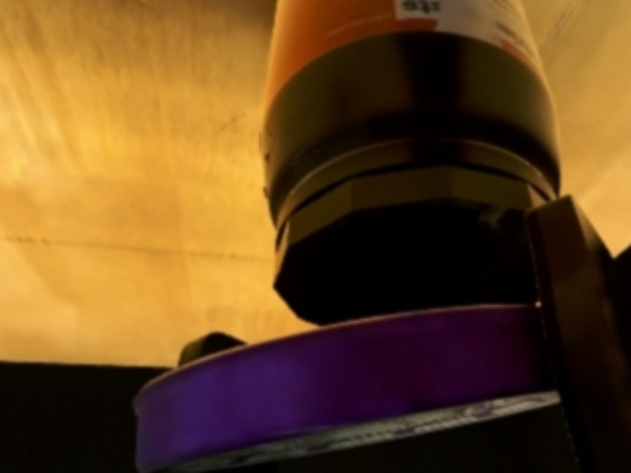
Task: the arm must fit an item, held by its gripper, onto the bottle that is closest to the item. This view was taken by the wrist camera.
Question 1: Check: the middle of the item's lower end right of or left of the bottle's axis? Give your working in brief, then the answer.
Leading end at (373, 371), bottle at (423, 287)
Gap along the axis ≈ 20.7 mm
Pushed straight on, it lands at (370, 260)
Its miss has a component of 51.0 px left
Scale that way ≈ 5.15 px/mm
Offset = 51.0 / 5.15 = 9.9 mm
So: Left

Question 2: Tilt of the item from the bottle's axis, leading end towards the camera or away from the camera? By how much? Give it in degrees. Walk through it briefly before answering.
If it were straight, the item would be seen about 72° from end-on
It's seen about 81° from end-on
Its back end leans 81 - 72 = 9° away from the camera, so its leading end points towards the camera
So: 9° towards

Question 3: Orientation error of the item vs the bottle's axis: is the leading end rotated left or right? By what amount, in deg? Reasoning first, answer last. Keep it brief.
Leading end at (373, 371)
10 mm back along its center line: (383, 439)
If it were straight, that would be at (376, 438)
The difference has a component of 6.9 px right
At about 6.72 px/mm, that's 6.9 / 6.72 = 1.0 mm
Its back end leans asin(1.0 / 10) = 6° that way, so its leading end points left
So: 6° left

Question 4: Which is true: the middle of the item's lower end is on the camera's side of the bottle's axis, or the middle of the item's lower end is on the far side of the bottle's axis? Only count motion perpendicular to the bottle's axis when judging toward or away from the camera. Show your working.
Leading end at (373, 371), bottle at (423, 287)
Gap along the axis ≈ 20.7 mm
Pushed straight on, it lands at (370, 260)
Its miss has a component of 30.8 px towards the camera
Scale that way ≈ 2.5 px/mm
Offset = 30.8 / 2.5 = 12.3 mm
So: Camera's side

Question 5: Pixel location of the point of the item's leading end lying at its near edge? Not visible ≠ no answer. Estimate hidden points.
(356, 319)

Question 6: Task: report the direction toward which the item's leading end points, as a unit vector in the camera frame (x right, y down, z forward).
[-0.18, -0.89, 0.42]
